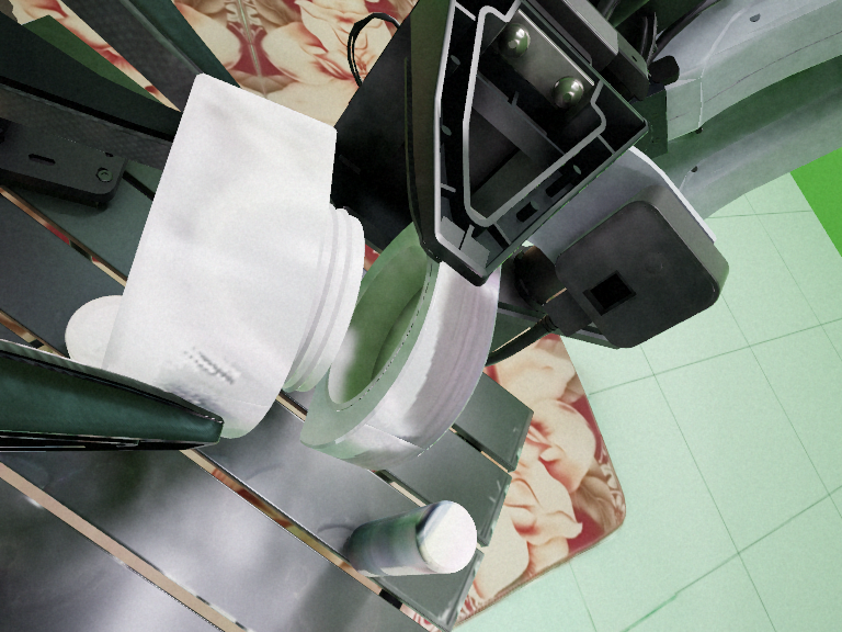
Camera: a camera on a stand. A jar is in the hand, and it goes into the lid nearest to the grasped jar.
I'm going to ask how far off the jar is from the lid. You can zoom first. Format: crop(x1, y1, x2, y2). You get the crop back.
crop(60, 60, 560, 560)
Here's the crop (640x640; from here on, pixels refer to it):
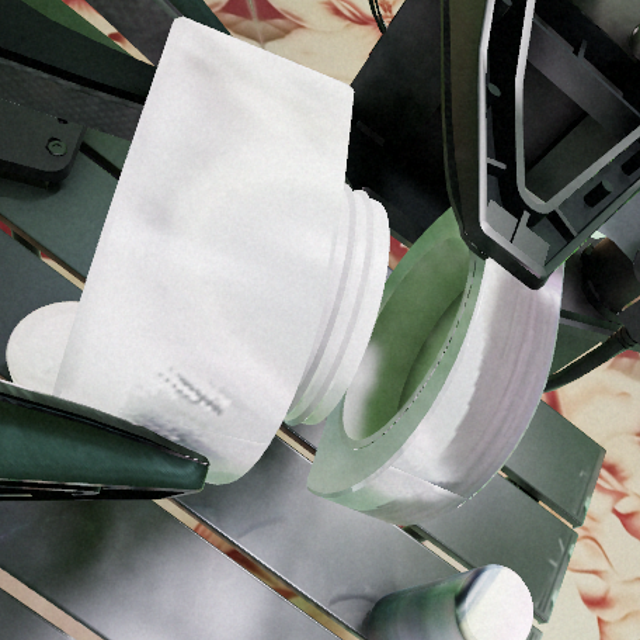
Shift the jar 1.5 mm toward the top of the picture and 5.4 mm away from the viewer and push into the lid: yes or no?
No. Swing the jar's rear end 11 deg toward the top of the picture and 5 deg away from the viewer, pivoting on its leading end. Then make that move, and slide it straight in.
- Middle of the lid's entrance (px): [401, 334]
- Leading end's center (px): [337, 310]
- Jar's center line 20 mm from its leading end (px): [205, 270]
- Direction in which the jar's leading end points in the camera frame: [0.85, 0.27, 0.45]
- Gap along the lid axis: 12.6 mm
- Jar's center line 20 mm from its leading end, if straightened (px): [216, 244]
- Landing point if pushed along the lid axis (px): [405, 347]
